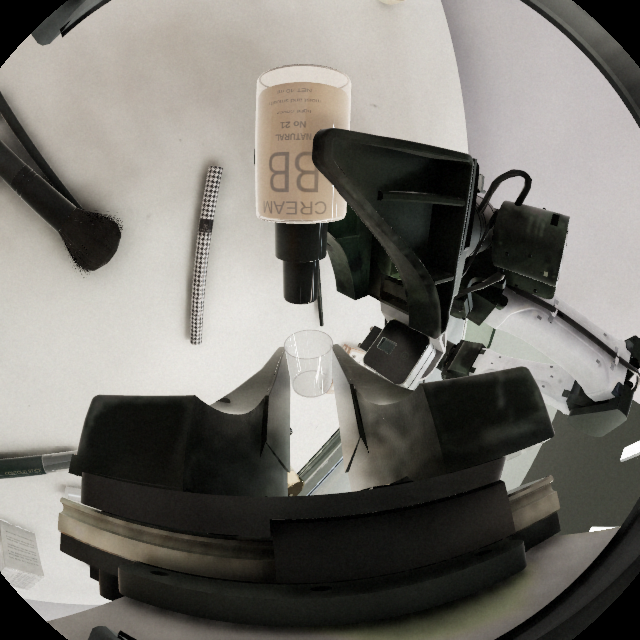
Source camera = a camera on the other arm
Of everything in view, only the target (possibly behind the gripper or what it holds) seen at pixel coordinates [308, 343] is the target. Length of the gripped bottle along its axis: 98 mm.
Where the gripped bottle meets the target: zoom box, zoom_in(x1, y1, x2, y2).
zoom_in(200, 170, 420, 390)
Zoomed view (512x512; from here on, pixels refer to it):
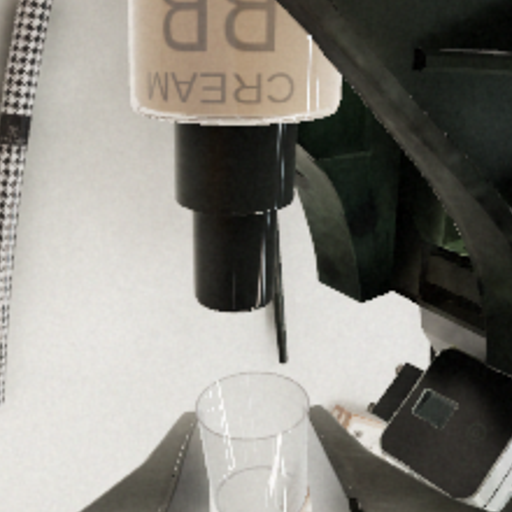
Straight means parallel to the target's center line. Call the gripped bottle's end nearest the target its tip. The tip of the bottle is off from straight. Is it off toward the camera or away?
toward
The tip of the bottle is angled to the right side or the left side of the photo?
It is angled to the left side.
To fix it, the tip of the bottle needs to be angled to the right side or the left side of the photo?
It needs to be angled to the right side.
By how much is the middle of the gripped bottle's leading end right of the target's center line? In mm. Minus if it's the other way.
-1.8
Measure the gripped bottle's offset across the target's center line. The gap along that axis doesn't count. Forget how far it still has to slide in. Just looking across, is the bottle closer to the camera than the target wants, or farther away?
farther away
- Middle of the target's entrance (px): (252, 403)
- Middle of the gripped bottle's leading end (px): (234, 298)
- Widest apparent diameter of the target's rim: 110 px
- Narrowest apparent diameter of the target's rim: 65 px
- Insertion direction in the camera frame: [0.04, 0.85, 0.53]
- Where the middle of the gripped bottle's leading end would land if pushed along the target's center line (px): (240, 367)
